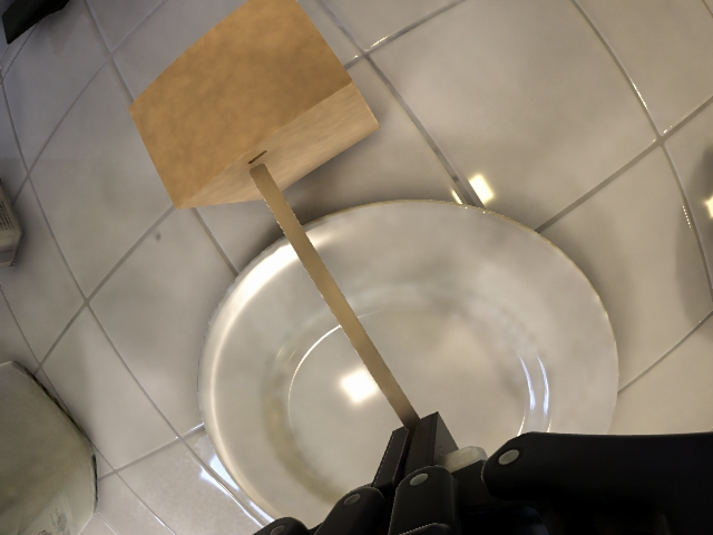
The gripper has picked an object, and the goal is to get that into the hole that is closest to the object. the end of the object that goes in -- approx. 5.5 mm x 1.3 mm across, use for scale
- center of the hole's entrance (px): [257, 157]
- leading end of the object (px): [255, 167]
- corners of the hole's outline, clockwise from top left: [247, 163], [264, 150], [267, 151], [250, 163]
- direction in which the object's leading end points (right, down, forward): [-0.52, -0.86, 0.01]
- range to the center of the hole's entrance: 10.5 cm
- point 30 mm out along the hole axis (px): [310, 247]
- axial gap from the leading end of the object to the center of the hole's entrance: 0.9 mm
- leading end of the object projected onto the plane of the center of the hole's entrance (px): [254, 164]

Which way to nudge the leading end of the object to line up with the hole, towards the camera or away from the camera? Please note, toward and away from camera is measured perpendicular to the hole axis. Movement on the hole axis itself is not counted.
towards

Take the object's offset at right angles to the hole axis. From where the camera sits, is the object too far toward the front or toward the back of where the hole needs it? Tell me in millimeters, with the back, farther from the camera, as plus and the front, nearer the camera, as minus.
+5.2 mm

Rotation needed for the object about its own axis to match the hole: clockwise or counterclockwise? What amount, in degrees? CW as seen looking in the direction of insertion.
Hard to tell from this view: somewhere between 8° counterclockwise and 36° counterclockwise. A closer look or another angle would help.

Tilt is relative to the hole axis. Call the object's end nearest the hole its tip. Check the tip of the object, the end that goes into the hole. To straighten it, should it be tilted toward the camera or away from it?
Toward the camera

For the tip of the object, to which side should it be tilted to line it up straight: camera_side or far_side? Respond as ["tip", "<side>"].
["tip", "camera_side"]

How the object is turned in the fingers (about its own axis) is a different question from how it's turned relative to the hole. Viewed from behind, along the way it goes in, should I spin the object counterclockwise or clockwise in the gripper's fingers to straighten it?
counterclockwise

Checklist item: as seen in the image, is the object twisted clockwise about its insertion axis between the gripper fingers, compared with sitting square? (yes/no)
Yes

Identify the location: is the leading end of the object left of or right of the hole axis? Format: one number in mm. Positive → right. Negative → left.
-1.9

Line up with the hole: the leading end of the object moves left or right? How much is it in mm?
right, 1.9 mm
